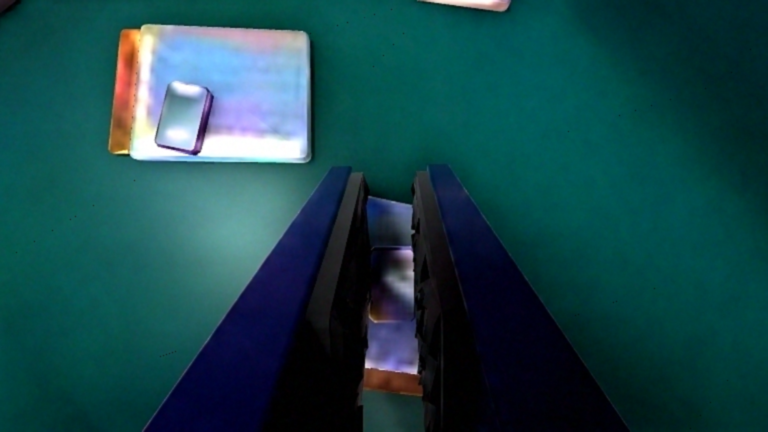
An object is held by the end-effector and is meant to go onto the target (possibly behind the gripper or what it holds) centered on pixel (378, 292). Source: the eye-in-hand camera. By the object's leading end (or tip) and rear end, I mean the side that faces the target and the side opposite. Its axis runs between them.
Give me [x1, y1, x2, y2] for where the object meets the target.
[180, 102, 510, 432]
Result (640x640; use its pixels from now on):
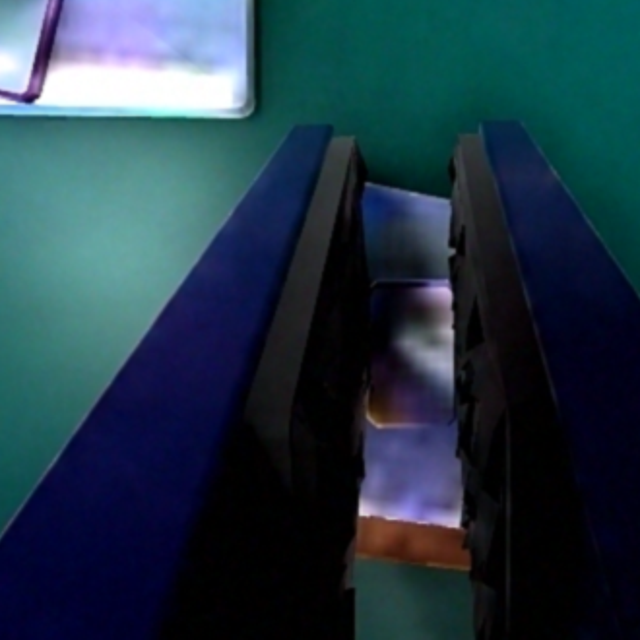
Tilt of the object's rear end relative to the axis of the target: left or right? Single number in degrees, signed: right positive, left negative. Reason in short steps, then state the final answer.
Leading end at [412, 350]
10 mm back along its center line: [411, 370]
If it were straight, that would be at [418, 355]
The difference has a component of 6.6 px left
At about 11.72 px/mm, that's 6.6 / 11.72 = 0.6 mm
Its rear end leans asin(0.6 / 10) = 3° that way, so its leading end points right
Answer: -3
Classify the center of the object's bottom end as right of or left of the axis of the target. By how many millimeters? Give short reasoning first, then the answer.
Leading end at [412, 350], target at [385, 369]
Gap along the axis ≈ 7.7 mm
Pushed straight on, it lands at [408, 347]
Its miss has a component of 22.5 px right
Scale that way ≈ 9.74 px/mm
Offset = 22.5 / 9.74 = 2.3 mm
Answer: Right, 2.3 mm
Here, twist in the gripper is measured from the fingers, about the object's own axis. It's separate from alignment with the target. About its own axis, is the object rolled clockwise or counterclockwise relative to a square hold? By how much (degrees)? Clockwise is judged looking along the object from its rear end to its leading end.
Clockwise, 1°
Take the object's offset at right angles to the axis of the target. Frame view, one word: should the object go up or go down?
down
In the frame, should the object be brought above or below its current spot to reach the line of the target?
Below
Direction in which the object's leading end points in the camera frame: [0.02, -0.04, 1.00]
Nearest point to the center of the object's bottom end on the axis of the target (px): [387, 374]
